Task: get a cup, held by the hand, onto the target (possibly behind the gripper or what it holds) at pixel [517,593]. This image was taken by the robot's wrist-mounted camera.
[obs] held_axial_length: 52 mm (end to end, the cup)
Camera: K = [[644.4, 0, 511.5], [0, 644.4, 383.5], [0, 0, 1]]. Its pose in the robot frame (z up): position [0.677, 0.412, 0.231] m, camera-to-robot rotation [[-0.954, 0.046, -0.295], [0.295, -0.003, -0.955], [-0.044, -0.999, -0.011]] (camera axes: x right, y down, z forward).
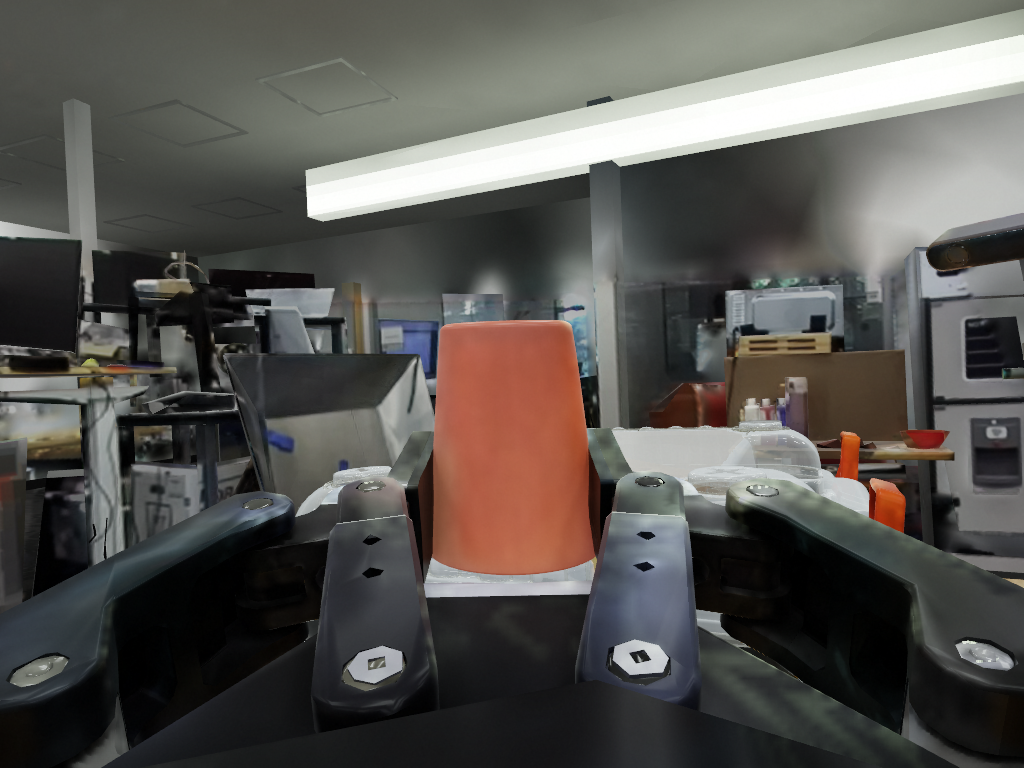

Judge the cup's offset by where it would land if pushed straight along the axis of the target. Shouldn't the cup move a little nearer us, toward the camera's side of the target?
Yes

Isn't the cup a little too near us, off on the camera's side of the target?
No

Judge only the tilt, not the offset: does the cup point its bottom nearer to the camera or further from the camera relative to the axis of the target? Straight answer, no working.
Further

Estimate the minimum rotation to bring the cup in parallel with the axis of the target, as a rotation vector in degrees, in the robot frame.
[3, -1, 0]

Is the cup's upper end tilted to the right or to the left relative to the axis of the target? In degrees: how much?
0°

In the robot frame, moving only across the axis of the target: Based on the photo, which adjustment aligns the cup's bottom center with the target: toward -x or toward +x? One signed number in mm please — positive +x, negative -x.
+1

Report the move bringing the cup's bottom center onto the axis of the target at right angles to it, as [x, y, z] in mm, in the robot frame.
[0.5, 2.3, 0.0]

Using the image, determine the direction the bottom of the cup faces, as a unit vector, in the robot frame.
[-0.01, -0.05, -1.00]
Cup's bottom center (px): [514, 546]
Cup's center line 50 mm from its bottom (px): [505, 332]
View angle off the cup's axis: 72°
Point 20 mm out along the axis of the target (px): [513, 507]
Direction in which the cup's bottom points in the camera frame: [0.04, 1.00, 0.07]
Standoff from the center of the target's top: 10 mm
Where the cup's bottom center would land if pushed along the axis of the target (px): [516, 590]
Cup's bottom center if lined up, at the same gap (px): [515, 549]
